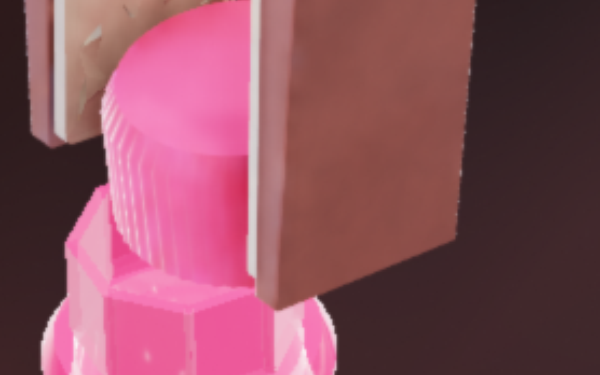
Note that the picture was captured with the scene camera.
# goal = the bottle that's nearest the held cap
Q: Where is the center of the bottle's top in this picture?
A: [183, 236]

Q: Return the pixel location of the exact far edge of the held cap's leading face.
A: [253, 110]

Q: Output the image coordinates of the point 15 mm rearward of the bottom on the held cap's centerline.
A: [245, 83]

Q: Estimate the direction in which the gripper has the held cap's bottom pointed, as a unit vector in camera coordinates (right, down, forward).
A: [0.09, 0.79, 0.61]

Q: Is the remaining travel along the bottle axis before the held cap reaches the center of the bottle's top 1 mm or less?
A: no

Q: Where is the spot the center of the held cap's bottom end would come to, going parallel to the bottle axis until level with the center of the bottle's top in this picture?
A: [258, 243]

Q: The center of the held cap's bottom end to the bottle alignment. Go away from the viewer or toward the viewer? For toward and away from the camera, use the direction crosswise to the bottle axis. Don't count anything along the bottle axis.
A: away

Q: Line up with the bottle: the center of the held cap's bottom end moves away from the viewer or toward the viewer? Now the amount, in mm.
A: away, 1.6 mm

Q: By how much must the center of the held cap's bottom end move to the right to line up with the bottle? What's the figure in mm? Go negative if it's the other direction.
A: -7.9

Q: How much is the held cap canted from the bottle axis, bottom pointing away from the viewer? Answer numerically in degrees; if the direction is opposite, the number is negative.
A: -2

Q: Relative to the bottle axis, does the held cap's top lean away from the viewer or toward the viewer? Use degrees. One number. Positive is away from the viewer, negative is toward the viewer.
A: +2

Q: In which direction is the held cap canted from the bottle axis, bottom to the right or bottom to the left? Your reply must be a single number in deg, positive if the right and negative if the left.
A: +3

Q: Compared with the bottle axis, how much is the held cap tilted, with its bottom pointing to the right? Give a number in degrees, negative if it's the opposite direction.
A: +3
